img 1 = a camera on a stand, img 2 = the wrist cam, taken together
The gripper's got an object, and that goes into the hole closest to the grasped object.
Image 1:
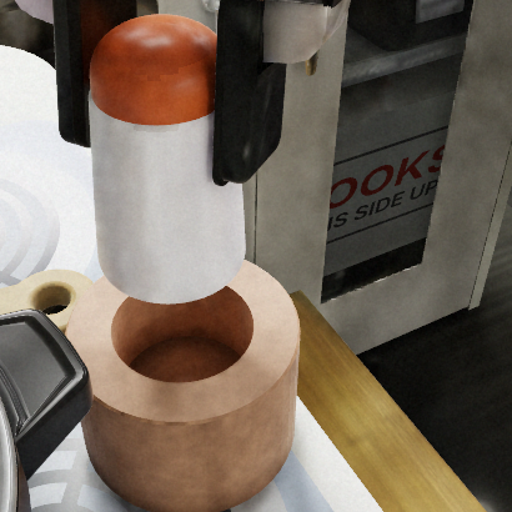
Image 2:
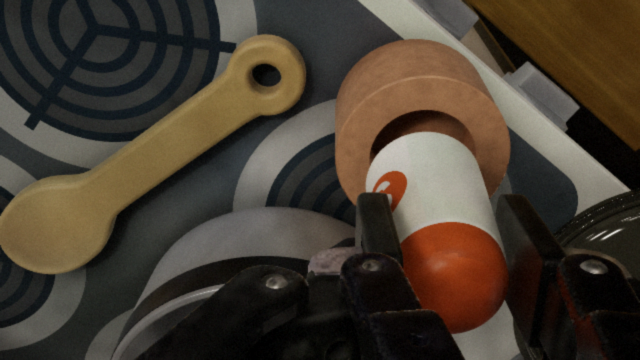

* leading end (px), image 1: [172, 256]
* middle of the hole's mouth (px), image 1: [182, 325]
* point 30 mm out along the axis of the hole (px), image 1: [175, 233]
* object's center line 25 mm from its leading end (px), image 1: [166, 170]
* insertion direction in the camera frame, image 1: [0.03, 0.78, 0.63]
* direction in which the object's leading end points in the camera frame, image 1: [0.02, 0.78, 0.62]
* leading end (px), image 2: [421, 180]
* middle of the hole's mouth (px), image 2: [422, 158]
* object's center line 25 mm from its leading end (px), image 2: [433, 225]
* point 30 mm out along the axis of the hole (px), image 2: [434, 206]
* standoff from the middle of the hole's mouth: 0.0197 m
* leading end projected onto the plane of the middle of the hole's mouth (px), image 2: [414, 151]
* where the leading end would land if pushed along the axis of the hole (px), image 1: [177, 314]
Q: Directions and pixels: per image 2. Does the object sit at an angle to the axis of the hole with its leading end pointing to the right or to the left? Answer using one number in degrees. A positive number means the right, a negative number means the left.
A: -1
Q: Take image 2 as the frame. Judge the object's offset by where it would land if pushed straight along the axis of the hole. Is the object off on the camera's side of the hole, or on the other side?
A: the camera's side
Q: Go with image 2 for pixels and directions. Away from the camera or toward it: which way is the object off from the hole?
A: toward
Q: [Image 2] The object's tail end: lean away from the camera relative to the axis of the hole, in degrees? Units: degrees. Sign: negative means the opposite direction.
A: -1
